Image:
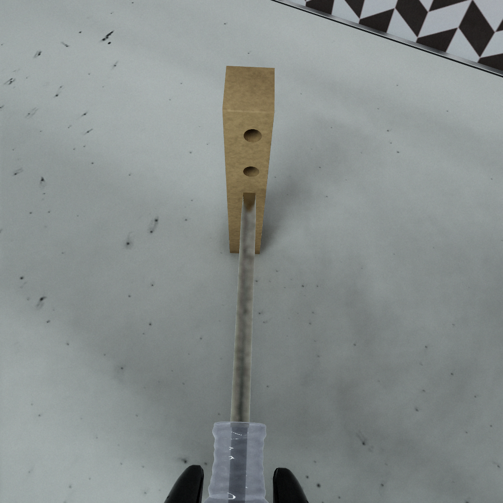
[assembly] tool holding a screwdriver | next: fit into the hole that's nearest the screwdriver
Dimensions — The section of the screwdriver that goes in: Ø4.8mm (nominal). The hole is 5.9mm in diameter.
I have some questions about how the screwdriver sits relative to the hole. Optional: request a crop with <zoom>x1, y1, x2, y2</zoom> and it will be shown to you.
<zoom>150, 110, 310, 270</zoom>
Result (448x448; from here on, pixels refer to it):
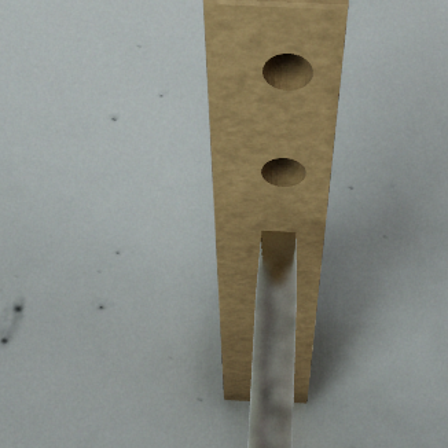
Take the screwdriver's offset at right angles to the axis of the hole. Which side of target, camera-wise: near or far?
Near.
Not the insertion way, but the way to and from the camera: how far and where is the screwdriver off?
4.6 mm too close to the camera
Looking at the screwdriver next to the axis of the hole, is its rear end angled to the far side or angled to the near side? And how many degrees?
0 deg
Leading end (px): [278, 232]
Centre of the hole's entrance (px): [283, 172]
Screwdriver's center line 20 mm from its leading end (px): [272, 377]
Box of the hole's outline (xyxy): [261, 157, 306, 186]
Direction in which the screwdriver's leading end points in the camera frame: [0.03, -0.89, 0.46]
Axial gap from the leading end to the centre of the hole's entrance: 13.0 mm
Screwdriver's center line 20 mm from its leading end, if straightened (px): [272, 378]
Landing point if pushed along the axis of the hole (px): [282, 149]
